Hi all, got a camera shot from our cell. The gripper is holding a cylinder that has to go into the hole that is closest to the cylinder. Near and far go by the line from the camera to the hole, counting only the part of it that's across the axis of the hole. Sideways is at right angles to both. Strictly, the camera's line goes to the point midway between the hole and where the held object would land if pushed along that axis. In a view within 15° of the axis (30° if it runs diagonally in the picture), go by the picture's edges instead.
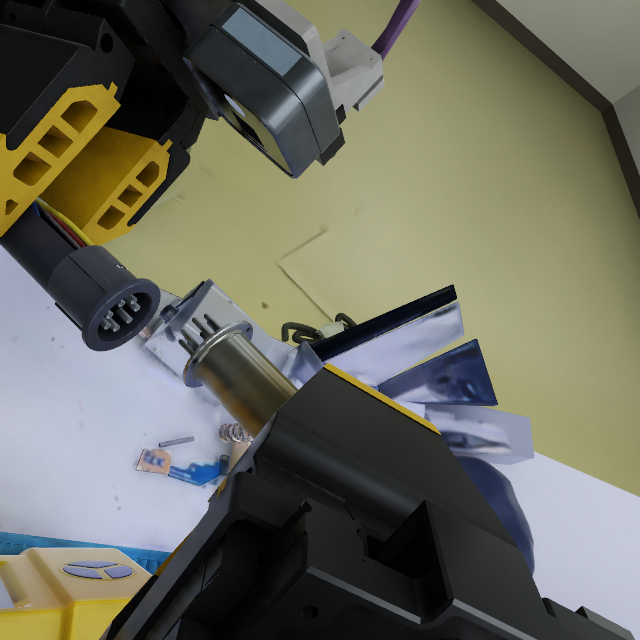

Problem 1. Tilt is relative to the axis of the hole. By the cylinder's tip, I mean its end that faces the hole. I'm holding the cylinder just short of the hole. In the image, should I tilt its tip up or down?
Down

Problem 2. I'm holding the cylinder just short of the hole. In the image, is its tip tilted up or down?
Up

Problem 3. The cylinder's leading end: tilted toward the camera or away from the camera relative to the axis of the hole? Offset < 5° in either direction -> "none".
none

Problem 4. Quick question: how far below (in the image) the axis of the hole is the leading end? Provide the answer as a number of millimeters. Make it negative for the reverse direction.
-13

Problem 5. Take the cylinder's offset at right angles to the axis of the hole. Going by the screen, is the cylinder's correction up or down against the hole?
The correction is down on the screen.

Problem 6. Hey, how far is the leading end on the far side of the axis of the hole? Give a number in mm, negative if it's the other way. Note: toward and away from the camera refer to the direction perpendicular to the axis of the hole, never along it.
3

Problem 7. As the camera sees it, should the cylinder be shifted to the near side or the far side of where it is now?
the near side

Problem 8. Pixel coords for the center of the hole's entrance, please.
[125, 317]

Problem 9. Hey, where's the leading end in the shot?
[193, 328]

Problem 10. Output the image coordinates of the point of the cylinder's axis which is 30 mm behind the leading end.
[252, 389]

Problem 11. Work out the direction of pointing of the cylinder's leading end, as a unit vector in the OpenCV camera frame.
[-0.69, -0.65, 0.31]

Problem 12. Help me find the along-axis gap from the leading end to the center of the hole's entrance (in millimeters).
18 mm

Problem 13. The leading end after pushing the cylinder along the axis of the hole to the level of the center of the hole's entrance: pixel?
[157, 294]

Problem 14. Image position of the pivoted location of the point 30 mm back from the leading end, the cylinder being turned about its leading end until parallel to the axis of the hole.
[256, 387]

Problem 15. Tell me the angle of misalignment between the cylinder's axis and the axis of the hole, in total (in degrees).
4°

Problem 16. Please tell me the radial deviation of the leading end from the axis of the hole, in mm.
13 mm
